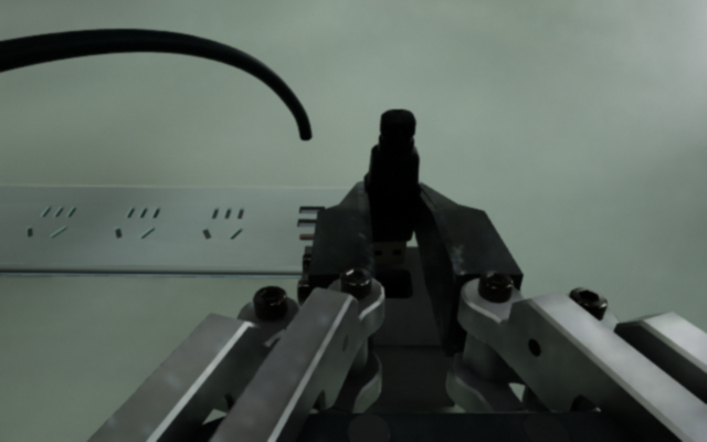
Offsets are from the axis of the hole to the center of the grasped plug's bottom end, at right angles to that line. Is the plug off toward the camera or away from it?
away

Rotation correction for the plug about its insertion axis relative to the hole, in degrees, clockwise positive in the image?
+2.9

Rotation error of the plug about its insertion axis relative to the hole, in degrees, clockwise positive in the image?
-2.9

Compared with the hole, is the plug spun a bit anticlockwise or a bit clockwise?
anticlockwise
